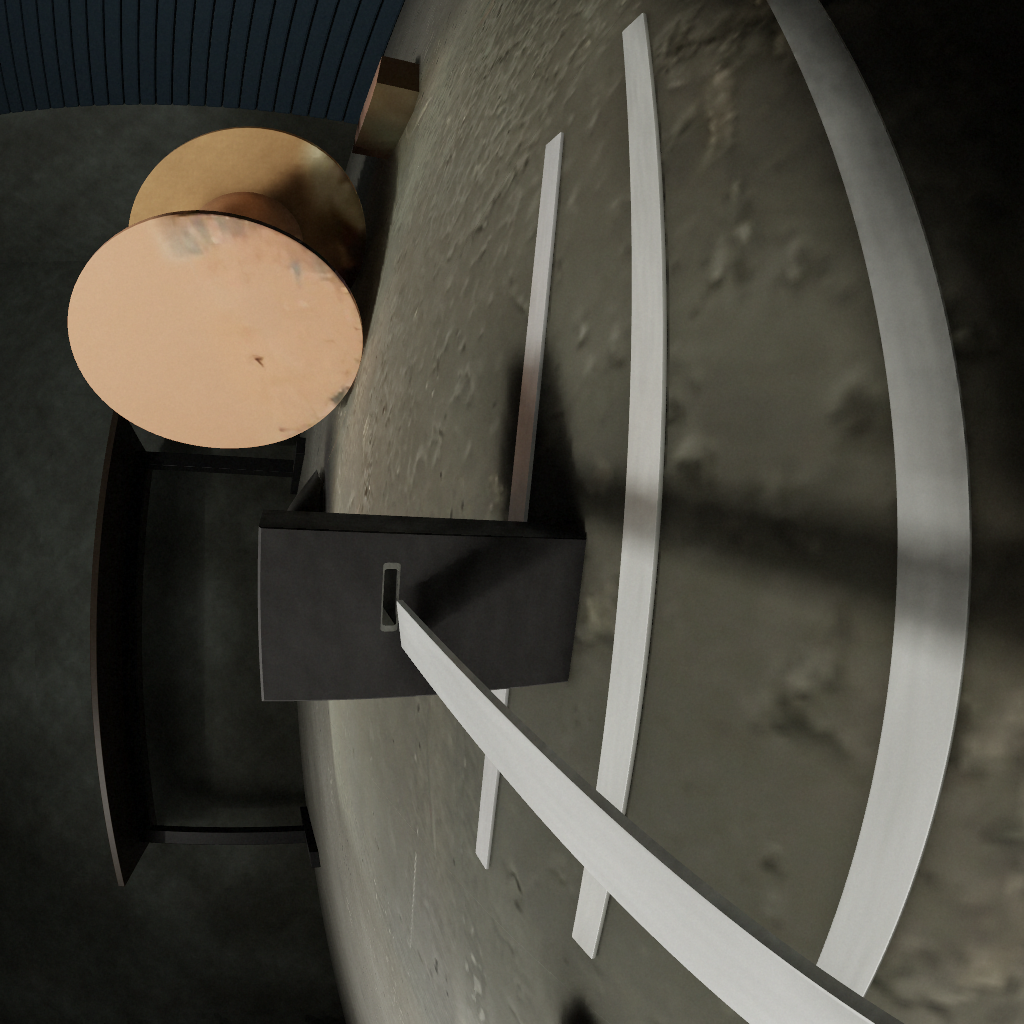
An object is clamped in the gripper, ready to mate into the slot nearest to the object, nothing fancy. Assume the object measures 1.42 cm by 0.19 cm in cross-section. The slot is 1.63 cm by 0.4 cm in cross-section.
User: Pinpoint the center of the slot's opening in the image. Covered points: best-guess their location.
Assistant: [390, 597]
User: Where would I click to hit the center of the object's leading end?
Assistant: [402, 624]
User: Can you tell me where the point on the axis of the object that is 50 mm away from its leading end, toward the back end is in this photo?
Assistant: [471, 705]
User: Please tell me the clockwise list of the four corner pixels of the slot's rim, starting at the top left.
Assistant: [384, 568], [399, 569], [396, 625], [382, 625]
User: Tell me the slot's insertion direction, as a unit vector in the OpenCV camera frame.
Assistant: [-0.42, -0.12, 0.90]
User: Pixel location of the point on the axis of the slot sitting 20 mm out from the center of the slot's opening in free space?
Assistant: [407, 620]
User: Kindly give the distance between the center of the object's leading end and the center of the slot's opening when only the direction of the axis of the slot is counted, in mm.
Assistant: 2.2 mm
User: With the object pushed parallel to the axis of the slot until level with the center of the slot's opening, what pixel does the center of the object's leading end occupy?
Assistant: [400, 621]
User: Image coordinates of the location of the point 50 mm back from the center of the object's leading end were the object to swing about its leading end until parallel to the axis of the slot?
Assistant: [463, 705]
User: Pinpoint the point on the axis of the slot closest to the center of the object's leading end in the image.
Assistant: [392, 599]
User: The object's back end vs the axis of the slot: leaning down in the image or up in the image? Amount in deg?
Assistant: 0°
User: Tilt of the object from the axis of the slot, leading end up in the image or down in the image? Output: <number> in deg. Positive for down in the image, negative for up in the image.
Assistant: 0
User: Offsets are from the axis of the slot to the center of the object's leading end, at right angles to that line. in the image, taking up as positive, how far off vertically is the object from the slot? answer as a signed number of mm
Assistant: -7.4 mm
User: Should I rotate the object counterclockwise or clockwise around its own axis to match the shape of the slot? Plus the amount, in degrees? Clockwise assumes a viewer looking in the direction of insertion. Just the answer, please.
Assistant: clockwise, 9°
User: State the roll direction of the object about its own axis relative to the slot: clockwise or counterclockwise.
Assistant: counterclockwise
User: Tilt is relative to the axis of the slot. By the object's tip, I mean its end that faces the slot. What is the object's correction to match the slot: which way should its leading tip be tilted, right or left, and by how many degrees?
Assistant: Right, 2 degrees
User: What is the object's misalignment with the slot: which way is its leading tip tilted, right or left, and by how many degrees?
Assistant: Left, 2 degrees
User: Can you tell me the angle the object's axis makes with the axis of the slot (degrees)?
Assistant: 2°
